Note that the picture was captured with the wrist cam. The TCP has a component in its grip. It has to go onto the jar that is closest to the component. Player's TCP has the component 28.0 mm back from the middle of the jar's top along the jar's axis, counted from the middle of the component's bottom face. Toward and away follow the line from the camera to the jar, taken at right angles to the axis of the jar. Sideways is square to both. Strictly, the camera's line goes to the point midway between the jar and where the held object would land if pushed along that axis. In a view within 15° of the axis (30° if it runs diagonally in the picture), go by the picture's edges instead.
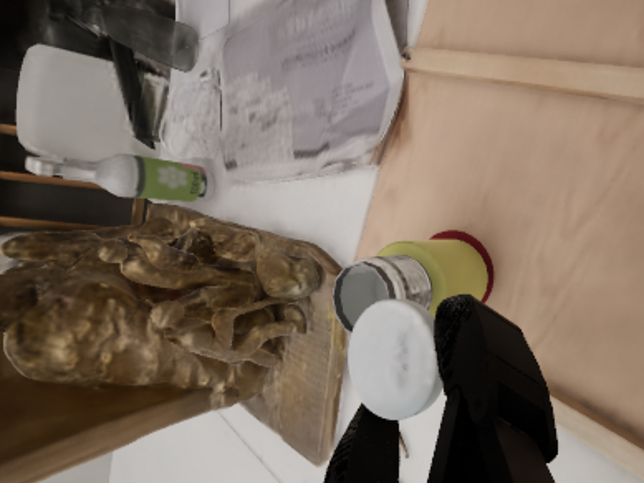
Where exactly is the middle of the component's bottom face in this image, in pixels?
[400, 355]
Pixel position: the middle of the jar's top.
[359, 300]
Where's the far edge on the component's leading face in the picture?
[360, 366]
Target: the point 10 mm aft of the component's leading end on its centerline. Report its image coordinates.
[388, 356]
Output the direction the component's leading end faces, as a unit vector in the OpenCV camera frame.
[0.59, 0.19, 0.78]
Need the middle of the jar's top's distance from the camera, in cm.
23.9 cm
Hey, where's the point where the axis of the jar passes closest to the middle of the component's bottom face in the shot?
[329, 308]
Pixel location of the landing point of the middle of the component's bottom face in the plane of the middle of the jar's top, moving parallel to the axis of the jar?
[425, 341]
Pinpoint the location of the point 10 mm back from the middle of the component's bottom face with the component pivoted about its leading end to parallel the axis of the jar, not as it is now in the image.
[389, 361]
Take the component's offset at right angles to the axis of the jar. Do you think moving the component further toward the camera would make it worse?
Yes
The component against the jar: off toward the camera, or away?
toward the camera
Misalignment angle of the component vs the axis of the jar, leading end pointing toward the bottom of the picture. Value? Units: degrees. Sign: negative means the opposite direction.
13
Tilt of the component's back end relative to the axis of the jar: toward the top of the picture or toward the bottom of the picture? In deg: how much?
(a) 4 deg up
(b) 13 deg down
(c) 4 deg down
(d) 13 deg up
d
